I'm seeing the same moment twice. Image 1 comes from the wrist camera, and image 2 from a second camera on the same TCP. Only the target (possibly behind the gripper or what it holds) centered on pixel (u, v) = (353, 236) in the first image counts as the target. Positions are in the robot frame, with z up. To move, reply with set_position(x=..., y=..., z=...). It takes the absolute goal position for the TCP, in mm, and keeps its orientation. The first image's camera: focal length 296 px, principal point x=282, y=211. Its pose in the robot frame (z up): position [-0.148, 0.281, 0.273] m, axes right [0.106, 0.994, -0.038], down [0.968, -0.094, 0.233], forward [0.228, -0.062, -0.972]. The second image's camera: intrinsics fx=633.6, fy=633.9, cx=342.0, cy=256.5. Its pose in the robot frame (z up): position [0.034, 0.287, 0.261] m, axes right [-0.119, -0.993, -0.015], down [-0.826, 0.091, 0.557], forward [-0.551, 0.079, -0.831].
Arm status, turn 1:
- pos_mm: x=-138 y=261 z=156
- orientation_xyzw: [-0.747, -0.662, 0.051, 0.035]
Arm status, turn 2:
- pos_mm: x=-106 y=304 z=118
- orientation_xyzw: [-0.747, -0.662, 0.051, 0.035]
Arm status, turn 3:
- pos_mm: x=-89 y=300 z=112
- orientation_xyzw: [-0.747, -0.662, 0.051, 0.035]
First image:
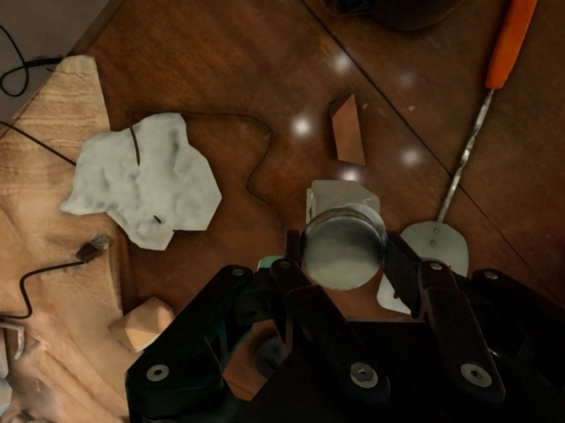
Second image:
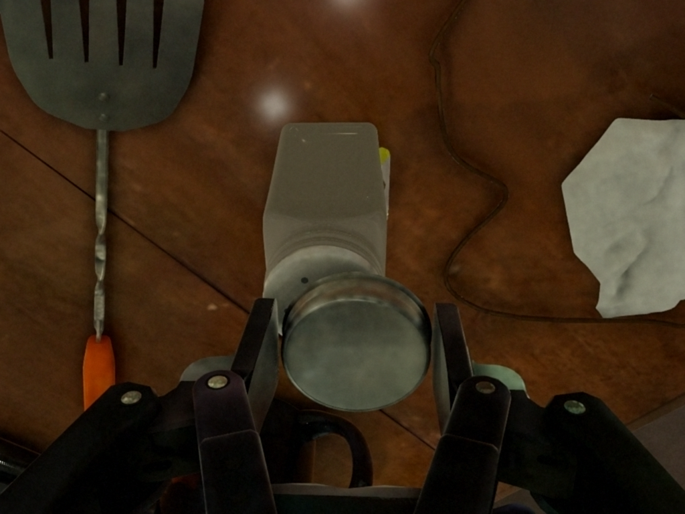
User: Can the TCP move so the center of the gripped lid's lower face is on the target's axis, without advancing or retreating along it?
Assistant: set_position(x=-89, y=311, z=112)

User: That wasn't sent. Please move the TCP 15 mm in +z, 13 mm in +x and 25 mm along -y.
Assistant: set_position(x=-76, y=275, z=127)

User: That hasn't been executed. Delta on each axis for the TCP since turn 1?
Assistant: x=49 y=39 z=-44

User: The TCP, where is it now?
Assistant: x=-89 y=300 z=112
